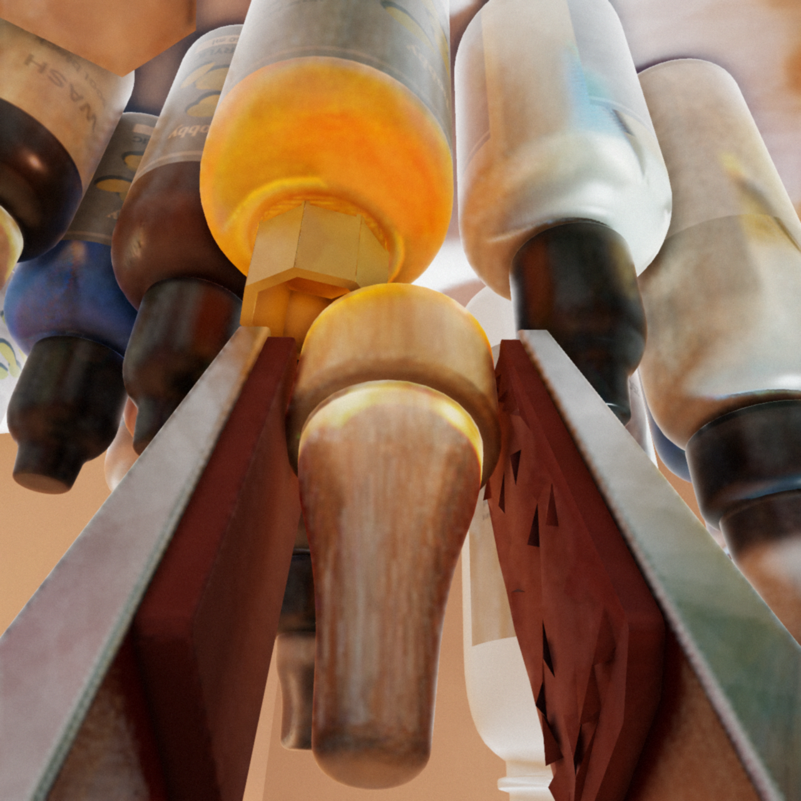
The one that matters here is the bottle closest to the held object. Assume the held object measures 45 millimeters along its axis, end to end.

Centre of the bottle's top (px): [311, 320]
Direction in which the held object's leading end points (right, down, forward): [0.03, -0.61, 0.79]
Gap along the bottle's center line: 4.9 mm
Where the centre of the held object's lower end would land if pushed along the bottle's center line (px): [398, 335]
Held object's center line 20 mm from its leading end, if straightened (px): [389, 525]

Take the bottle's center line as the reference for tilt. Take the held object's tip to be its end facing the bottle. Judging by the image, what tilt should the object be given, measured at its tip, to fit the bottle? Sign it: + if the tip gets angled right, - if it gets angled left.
-2°

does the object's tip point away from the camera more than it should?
yes

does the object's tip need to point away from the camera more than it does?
no

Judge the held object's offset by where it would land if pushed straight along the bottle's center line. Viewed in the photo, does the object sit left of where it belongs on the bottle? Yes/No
No

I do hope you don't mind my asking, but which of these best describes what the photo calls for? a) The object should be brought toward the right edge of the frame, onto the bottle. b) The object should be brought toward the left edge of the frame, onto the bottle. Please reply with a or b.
b

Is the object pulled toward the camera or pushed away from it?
pushed
